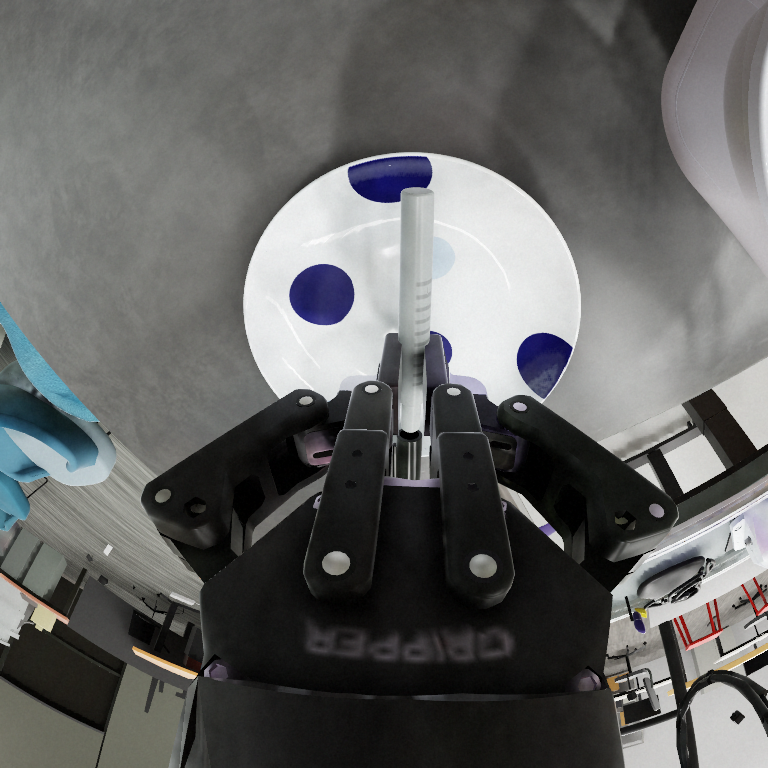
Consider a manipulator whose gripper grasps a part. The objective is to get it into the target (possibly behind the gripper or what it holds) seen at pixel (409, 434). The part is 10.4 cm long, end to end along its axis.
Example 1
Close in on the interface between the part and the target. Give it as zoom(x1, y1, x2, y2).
zoom(370, 350, 470, 450)
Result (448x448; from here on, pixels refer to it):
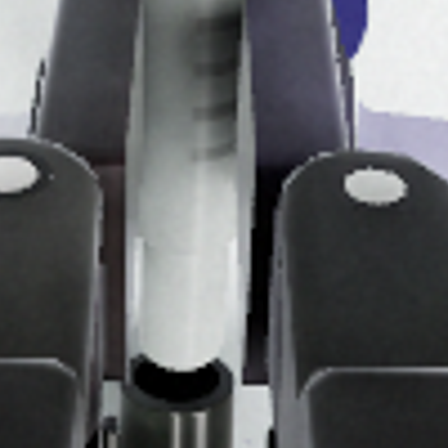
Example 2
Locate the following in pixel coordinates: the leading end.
[180, 337]
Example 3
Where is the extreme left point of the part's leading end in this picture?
[138, 335]
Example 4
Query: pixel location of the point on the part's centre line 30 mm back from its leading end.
[190, 117]
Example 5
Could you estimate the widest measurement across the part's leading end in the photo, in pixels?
84 px
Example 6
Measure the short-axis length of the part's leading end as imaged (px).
63 px
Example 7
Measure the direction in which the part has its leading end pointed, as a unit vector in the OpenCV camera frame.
[0.02, 0.73, 0.68]
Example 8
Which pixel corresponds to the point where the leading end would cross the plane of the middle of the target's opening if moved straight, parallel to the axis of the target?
[179, 378]
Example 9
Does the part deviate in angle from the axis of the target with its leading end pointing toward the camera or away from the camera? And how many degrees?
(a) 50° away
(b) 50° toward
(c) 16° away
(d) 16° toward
c
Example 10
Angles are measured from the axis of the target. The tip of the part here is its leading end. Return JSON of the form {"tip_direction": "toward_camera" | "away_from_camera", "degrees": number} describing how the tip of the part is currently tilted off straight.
{"tip_direction": "away_from_camera", "degrees": 16}
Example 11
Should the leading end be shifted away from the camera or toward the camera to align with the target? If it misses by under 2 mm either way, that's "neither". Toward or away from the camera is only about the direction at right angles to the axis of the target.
neither
